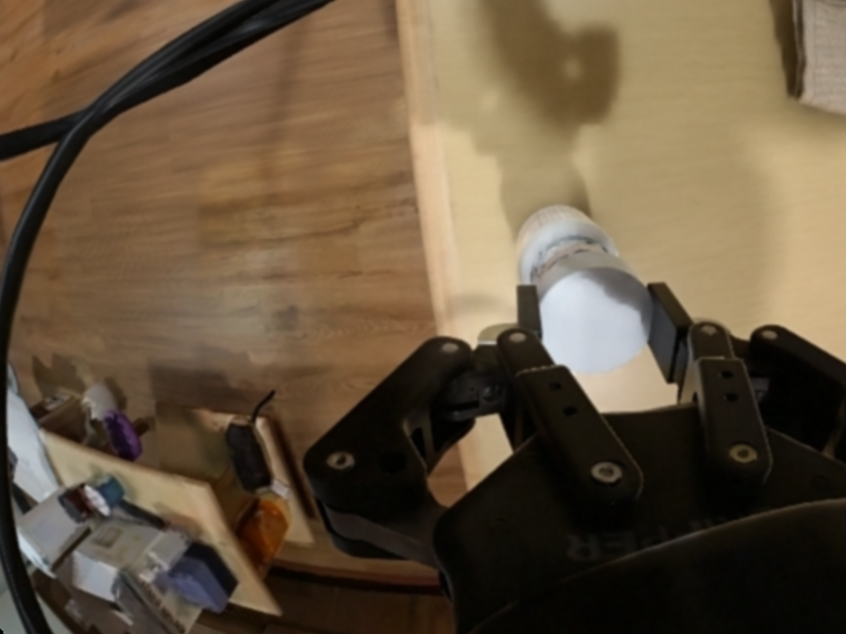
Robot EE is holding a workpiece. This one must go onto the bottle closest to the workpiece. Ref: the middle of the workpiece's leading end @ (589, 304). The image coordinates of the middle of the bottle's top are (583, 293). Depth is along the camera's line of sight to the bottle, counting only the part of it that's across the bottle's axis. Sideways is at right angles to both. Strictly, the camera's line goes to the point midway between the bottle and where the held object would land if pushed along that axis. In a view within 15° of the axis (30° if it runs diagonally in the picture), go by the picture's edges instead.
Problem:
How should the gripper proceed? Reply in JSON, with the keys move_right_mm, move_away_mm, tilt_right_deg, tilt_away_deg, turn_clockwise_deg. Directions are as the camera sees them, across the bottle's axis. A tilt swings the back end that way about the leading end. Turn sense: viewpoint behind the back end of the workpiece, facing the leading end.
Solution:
{"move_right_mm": -0.2, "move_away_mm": -0.1, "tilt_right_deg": 4, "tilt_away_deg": -4, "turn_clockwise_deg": 0}
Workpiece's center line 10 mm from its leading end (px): (593, 315)
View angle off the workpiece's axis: 27°
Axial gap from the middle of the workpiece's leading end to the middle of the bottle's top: 13.8 mm
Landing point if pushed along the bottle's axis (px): (583, 293)
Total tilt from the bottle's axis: 6°
